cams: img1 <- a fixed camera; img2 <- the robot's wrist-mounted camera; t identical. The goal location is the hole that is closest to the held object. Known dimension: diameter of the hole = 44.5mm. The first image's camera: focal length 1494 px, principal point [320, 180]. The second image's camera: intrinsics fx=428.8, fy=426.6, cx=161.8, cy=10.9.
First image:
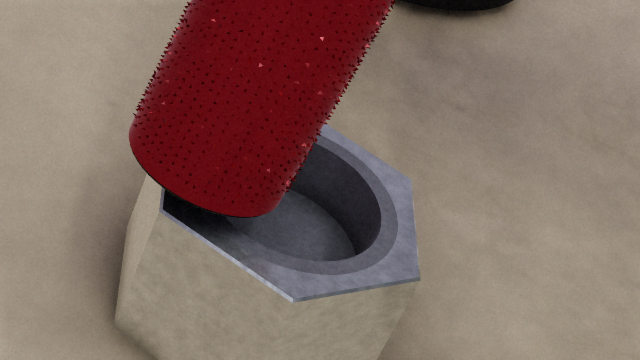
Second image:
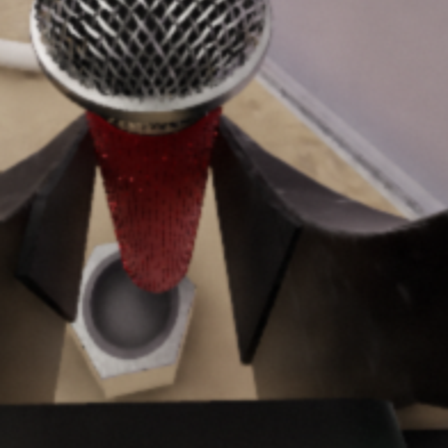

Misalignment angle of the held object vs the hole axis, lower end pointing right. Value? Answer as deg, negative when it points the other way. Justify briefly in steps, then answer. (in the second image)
Lower end at [156, 254]
50 mm back along its center line: [156, 227]
If it were straight, that would be at [157, 210]
The difference has a component of 1.9 px left
At about 2.02 px/mm, that's 1.9 / 2.02 = 0.9 mm
Its top leans asin(0.9 / 50) = 1° that way, so its lower end points right
Answer: 1
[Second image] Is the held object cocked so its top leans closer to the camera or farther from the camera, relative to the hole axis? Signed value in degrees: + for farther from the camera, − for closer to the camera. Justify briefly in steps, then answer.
Lower end at [156, 254]
50 mm back along its center line: [156, 227]
If it were straight, that would be at [157, 210]
The difference has a component of 16.0 px closer to the camera
At about 2.01 px/mm, that's 16.0 / 2.01 = 8.0 mm
Its top leans asin(8.0 / 50) = 9° that way, so its lower end points farther from the camera
Answer: -9
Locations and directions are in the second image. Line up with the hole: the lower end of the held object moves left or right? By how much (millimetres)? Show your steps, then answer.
Lower end at [156, 254], hole at [131, 298]
Gap along the axis ≈ 6.5 mm
Pushed straight in, it lands at [156, 259]
Its miss has a component of 27.1 px right
Scale that way ≈ 1.78 px/mm
Offset = 27.1 / 1.78 = 15.2 mm
Answer: Left, 15.2 mm
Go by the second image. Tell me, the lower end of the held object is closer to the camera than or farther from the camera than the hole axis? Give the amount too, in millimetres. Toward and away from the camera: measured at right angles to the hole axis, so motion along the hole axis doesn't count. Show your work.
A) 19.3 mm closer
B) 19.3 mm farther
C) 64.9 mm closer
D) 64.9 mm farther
The second image: lower end at [156, 254], hole at [131, 298]
The first image: lower end at [204, 165], hole at [293, 193]
Let g be the gap along the axis, d the offset away from the second image's camera, and s the offset to the right in the second image
s ≈ 15.3 mm
In the second image it looks 19.1 mm out along the axis: 0.31 g + 0.95 d - 0.08 s = 19.1
In the first image it looks -2.7 mm out along the axis: 0.79 g - 0.57 d + 0.21 s = -2.7
Solving: g = 6.4 mm, d = 19.3 mm
Answer: B
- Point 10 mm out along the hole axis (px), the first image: [308, 162]
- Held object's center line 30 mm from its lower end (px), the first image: [260, 59]
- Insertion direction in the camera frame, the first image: [-0.34, 0.73, 0.60]
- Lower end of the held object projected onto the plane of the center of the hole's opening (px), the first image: [196, 186]
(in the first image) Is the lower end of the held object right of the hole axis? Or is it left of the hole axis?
Left
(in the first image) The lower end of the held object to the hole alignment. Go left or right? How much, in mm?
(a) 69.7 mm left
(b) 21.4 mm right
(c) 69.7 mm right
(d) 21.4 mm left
b
